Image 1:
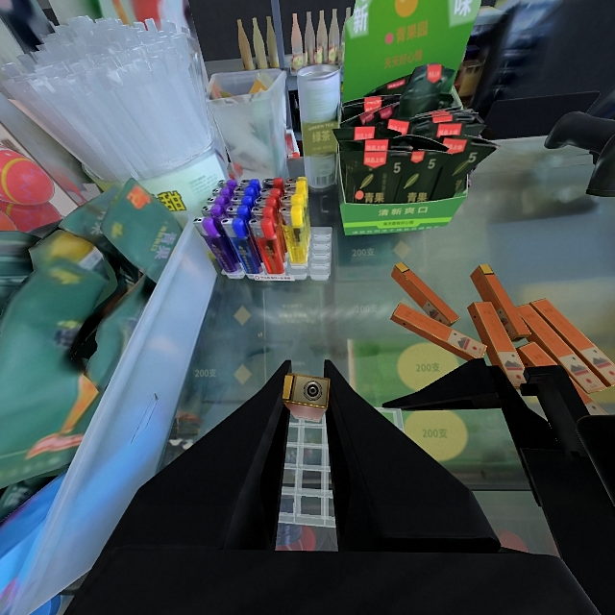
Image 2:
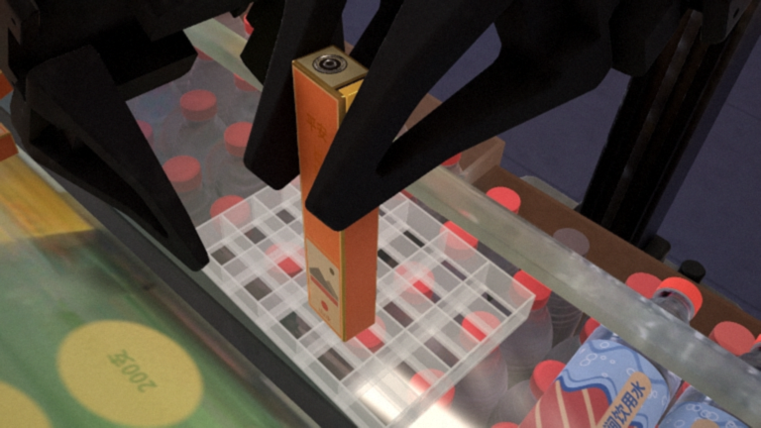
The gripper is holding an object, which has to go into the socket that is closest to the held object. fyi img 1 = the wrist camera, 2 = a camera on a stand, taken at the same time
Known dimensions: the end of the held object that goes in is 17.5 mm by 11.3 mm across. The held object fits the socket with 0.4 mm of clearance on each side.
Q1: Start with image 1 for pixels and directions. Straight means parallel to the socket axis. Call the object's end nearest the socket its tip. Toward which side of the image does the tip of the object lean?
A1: Left
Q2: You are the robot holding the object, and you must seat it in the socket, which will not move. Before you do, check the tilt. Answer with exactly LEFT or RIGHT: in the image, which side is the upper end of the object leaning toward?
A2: RIGHT
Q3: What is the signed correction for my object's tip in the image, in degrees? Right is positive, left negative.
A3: 4°
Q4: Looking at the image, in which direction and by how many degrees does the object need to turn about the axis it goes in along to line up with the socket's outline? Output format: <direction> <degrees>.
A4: counterclockwise 6
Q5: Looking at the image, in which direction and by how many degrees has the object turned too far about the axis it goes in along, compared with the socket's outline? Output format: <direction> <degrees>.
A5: clockwise 6
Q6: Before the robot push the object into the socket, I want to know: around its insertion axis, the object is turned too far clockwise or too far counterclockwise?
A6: Too far clockwise
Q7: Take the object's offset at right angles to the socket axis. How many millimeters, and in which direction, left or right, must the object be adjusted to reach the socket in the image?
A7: 2.1 mm, right
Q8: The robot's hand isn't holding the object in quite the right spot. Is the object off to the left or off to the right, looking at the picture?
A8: It's off to the left.
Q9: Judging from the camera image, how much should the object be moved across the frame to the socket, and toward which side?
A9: 2.1 mm toward the right
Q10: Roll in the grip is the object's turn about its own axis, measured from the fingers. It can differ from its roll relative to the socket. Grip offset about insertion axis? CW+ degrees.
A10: +8°
